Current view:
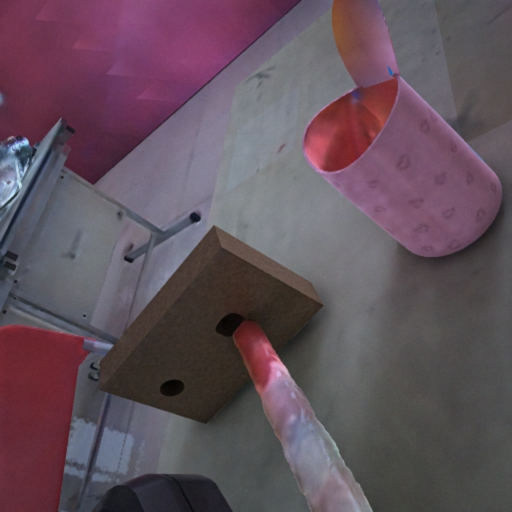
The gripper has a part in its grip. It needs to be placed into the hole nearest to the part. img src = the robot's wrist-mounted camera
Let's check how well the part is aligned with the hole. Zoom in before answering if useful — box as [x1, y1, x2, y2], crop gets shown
[180, 290, 330, 440]
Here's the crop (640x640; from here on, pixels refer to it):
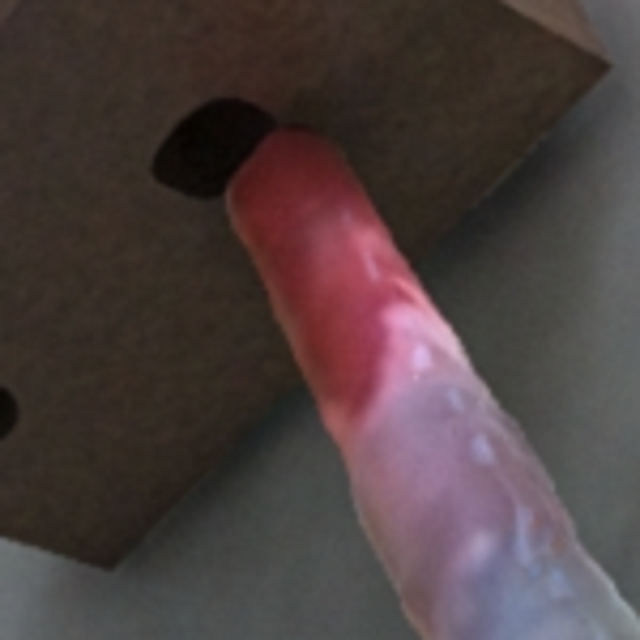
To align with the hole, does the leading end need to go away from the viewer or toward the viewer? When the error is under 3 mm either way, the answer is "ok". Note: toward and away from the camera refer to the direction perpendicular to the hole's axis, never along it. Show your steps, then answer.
Leading end at (285, 180), hole at (215, 149)
Gap along the axis ≈ 3.6 mm
Pushed straight in, it lands at (280, 164)
Its miss has a component of 34.4 px away from the viewer
Scale that way ≈ 4.68 px/mm
Offset = 34.4 / 4.68 = 7.4 mm
Answer: Toward
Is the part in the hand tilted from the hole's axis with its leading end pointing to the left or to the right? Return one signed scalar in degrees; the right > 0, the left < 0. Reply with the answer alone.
-5
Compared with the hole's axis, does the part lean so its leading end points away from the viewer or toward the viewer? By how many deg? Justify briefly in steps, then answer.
Leading end at (285, 180)
50 mm back along its center line: (383, 364)
If it were straight, that would be at (370, 432)
The difference has a component of 51.7 px toward the viewer
At about 4.81 px/mm, that's 51.7 / 4.81 = 10.7 mm
Its rear end leans asin(10.7 / 50) = 12° that way, so its leading end points away from the viewer
Answer: 12 degrees away
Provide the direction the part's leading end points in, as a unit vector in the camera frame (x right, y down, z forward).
[-0.27, -0.35, 0.90]
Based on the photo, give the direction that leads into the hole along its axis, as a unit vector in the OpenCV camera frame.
[-0.24, -0.56, 0.79]
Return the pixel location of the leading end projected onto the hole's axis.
(220, 165)
